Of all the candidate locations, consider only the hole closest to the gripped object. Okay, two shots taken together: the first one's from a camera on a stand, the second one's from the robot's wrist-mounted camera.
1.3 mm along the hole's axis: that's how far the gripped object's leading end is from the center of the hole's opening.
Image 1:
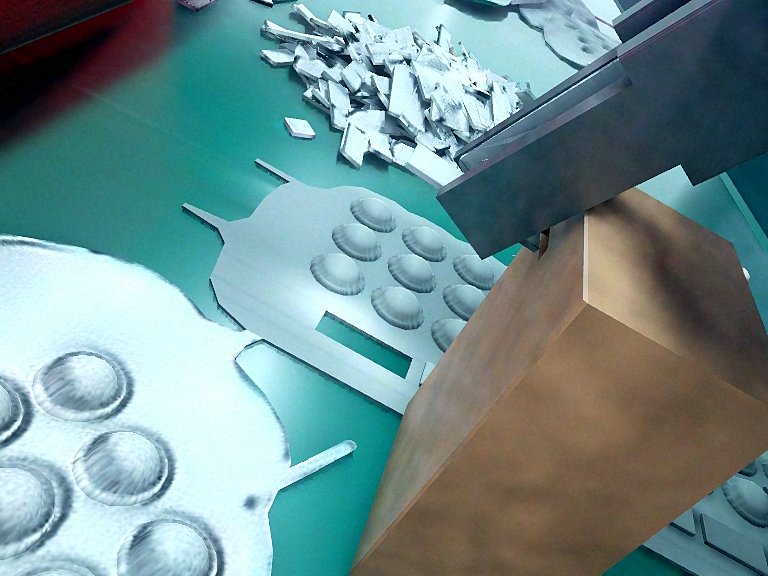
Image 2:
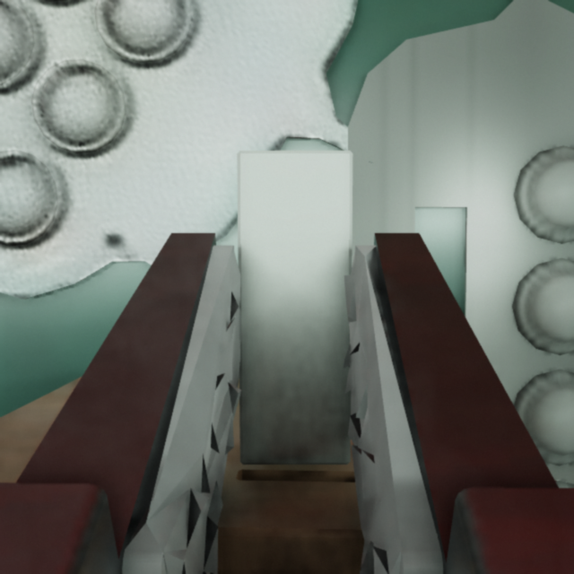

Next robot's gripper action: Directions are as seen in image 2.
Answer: Swing the gripped object's back end 4.5 degrees away from the viewer, pivoting on its leading end. Then push it straight in.

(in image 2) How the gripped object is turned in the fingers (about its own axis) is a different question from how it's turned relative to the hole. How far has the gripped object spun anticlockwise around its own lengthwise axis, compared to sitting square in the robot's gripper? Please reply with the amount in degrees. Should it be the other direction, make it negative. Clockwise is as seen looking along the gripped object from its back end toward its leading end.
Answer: 1.5
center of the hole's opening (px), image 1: [544, 239]
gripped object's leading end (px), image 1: [538, 238]
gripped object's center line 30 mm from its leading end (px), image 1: [419, 160]
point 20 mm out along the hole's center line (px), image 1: [462, 193]
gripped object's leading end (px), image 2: [295, 462]
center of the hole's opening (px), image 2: [301, 475]
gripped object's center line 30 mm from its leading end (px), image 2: [294, 171]
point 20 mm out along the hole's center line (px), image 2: [304, 283]
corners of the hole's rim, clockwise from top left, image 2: [238, 469], [365, 471], [368, 482], [235, 480]
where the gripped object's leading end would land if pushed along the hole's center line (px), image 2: [295, 475]
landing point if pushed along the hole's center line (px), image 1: [543, 242]
